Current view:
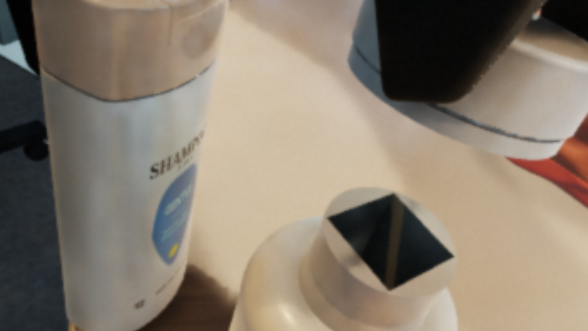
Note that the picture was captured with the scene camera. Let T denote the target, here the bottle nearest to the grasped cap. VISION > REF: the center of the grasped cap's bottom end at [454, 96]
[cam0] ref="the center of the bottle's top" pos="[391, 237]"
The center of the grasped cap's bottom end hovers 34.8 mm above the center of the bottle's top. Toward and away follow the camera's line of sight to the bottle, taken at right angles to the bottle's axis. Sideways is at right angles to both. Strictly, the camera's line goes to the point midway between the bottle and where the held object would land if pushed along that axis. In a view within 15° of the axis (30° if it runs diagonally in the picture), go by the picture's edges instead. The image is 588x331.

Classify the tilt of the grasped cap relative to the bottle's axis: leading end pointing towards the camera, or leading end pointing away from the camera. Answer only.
Towards

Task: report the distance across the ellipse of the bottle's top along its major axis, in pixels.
145 px

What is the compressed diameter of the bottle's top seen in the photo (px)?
97 px

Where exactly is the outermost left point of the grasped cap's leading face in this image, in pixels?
[353, 49]

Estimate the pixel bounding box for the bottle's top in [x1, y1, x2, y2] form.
[323, 186, 456, 297]

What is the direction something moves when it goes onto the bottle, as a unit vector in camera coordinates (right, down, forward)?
[-0.31, 0.64, 0.70]

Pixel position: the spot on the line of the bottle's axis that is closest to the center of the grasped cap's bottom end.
[469, 104]

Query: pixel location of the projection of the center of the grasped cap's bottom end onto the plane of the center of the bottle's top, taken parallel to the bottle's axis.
[380, 231]
